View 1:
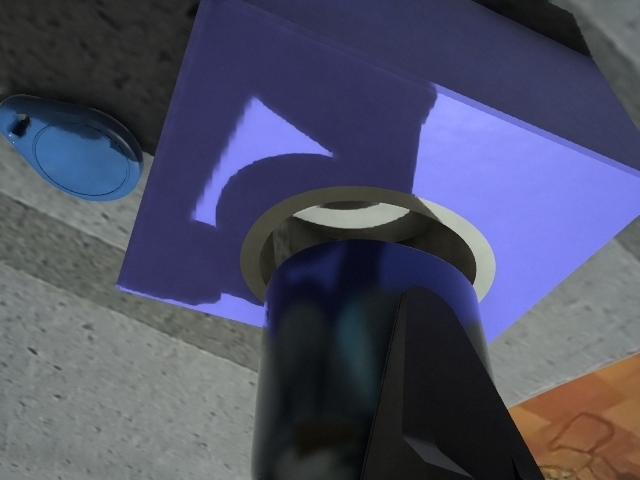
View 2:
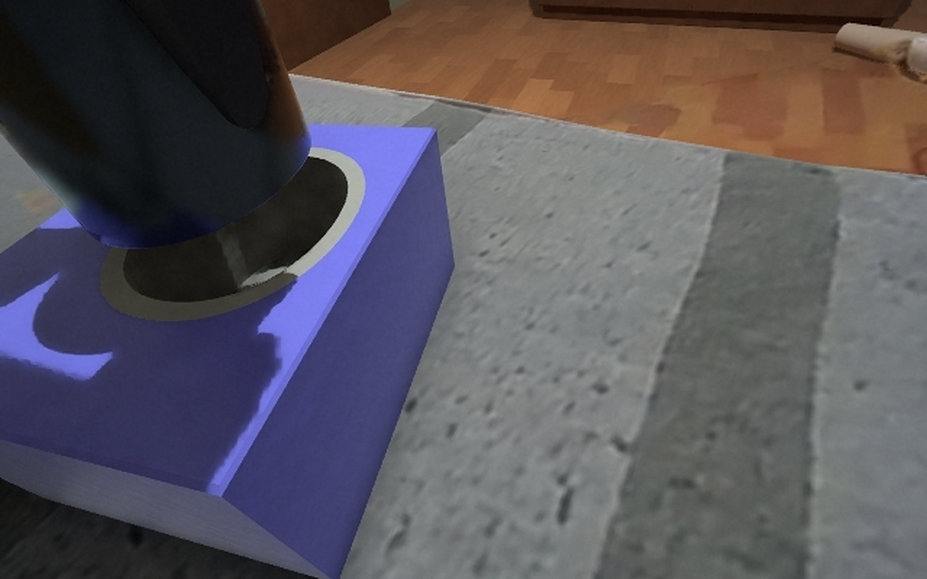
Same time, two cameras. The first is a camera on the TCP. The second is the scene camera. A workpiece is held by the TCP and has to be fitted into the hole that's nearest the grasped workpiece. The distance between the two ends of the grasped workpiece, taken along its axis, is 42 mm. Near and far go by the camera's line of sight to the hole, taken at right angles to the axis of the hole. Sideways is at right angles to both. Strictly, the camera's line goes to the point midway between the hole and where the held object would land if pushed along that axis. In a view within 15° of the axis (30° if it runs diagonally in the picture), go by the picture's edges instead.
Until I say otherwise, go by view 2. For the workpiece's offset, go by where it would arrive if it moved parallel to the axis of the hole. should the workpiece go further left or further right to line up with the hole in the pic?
further right

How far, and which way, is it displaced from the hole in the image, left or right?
1.5 mm left
